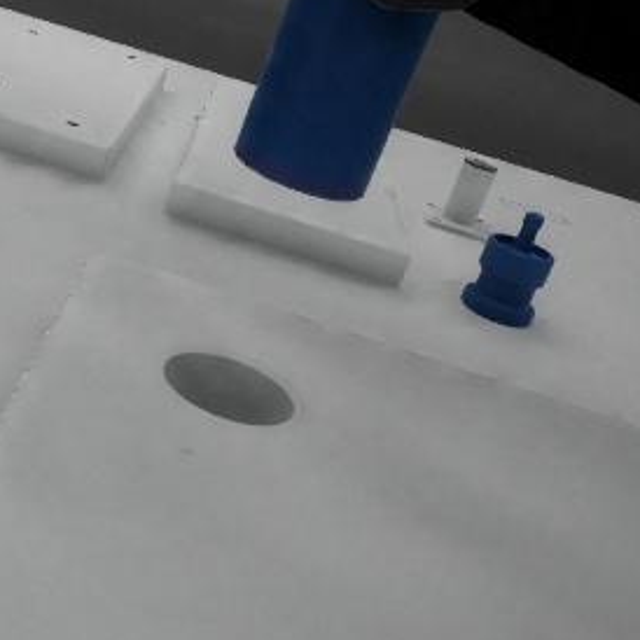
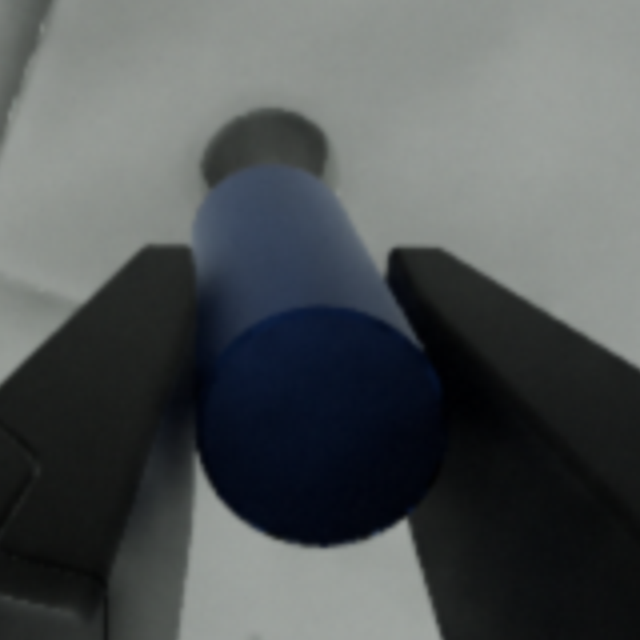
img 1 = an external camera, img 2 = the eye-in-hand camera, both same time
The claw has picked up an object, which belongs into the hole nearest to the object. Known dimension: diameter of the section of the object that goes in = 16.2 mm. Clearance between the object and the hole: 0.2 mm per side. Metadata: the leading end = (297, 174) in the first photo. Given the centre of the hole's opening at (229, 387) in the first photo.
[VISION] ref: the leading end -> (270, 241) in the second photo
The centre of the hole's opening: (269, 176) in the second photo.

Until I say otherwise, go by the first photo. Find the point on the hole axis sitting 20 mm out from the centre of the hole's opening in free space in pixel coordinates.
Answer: (280, 243)
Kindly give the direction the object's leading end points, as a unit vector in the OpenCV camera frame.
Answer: [-0.30, 0.90, 0.33]
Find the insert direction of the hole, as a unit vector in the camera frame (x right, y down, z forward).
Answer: [-0.26, 0.90, 0.34]
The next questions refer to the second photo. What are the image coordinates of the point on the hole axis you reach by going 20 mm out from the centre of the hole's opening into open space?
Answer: (281, 219)
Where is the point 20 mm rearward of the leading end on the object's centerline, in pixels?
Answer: (285, 296)
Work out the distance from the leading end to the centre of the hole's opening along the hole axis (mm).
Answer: 28.2
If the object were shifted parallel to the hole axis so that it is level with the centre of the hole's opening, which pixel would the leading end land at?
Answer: (255, 178)
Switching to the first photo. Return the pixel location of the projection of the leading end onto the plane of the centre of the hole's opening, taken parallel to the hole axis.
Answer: (223, 379)
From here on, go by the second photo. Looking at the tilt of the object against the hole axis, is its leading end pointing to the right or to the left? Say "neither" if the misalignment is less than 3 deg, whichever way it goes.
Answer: neither
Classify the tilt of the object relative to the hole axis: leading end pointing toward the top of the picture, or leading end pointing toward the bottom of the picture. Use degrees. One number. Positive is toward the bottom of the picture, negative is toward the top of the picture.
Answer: 2
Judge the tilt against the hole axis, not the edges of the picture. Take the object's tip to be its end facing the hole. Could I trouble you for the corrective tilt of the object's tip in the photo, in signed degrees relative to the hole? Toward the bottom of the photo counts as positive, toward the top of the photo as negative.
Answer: -2°
